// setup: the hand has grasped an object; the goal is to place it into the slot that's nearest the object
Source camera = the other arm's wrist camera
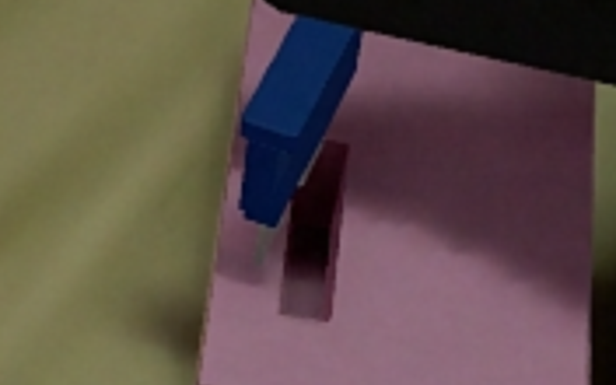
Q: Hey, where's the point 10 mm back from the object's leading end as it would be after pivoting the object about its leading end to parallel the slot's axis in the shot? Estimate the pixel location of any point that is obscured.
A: (304, 119)

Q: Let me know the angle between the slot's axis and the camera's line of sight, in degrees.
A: 41

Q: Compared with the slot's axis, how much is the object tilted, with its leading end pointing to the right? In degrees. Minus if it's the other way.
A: 1

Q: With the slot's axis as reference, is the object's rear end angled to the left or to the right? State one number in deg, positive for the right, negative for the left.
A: -1

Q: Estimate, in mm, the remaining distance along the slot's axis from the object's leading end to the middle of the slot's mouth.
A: 0.1 mm

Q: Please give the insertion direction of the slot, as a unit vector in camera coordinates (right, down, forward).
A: [0.00, 0.61, 0.79]

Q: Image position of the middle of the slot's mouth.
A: (314, 226)

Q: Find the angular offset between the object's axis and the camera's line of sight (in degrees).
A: 41

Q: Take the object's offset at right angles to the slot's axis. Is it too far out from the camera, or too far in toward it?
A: Too far out from the camera, 1.7 mm.

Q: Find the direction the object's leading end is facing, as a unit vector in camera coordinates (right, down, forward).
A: [0.02, 0.61, 0.79]

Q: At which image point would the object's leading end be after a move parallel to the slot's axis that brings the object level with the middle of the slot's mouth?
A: (288, 205)

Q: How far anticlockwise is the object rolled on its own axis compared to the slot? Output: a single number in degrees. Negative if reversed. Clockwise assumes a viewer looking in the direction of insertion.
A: -15

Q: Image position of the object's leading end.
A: (288, 204)
